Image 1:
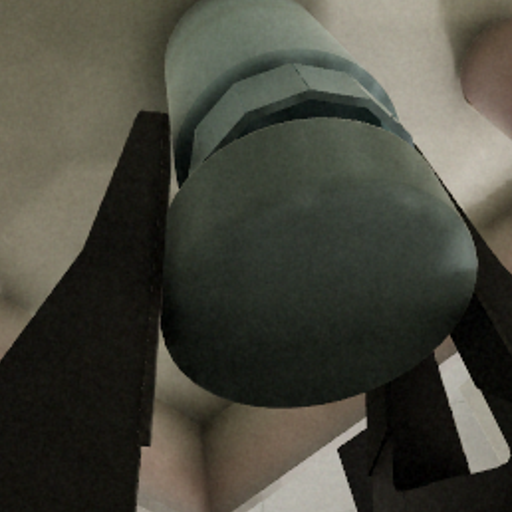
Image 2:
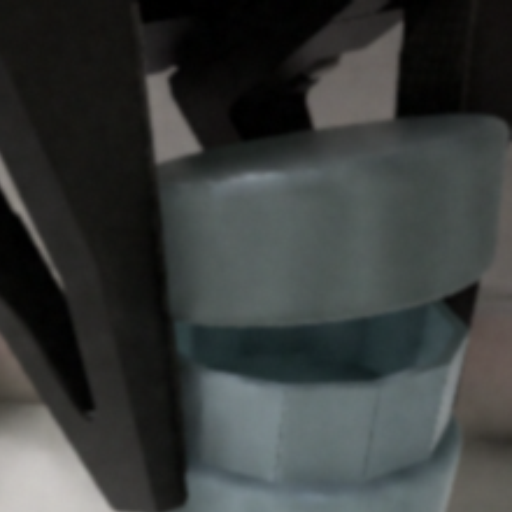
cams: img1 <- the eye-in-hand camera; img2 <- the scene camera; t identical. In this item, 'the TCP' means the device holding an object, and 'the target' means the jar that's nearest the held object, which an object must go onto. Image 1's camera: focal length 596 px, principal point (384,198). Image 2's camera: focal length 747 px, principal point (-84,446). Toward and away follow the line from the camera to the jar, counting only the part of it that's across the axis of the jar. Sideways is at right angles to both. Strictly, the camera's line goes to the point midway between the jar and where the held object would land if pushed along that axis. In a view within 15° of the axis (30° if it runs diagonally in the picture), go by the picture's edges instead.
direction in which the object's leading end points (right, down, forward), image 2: [0.20, 0.90, 0.39]
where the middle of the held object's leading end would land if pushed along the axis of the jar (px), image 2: (288,312)
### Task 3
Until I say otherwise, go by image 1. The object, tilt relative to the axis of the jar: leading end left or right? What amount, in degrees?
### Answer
right, 5°
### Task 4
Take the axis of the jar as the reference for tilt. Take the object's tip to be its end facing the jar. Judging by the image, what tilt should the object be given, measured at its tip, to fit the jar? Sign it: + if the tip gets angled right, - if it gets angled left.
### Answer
-5°
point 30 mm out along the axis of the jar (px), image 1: (376,327)
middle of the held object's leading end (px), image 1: (308,235)
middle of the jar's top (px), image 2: (298,323)
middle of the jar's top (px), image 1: (314,201)
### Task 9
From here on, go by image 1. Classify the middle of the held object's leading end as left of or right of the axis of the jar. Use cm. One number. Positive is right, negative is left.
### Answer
-0.30
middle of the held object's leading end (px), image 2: (292,278)
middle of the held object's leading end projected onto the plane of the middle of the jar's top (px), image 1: (301,219)
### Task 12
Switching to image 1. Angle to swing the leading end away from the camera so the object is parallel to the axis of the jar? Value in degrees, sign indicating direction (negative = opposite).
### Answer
7
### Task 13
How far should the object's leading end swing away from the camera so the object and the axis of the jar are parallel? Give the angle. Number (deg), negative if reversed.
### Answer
7
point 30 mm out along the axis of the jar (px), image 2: (327,68)
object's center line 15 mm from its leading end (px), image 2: (291,157)
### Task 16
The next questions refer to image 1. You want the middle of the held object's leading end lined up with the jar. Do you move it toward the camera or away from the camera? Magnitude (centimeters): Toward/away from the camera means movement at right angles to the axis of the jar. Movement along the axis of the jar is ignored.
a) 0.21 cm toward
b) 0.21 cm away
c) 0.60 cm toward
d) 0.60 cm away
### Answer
a
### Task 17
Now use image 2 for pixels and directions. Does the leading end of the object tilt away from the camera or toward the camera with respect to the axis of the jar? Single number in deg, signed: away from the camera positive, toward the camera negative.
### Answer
-6
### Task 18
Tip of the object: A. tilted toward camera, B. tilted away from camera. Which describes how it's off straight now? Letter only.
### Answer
A
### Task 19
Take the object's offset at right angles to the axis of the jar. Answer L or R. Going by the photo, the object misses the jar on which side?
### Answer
L
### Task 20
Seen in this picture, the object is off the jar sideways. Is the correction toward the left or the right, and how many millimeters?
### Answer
Toward the right, 1.3 mm
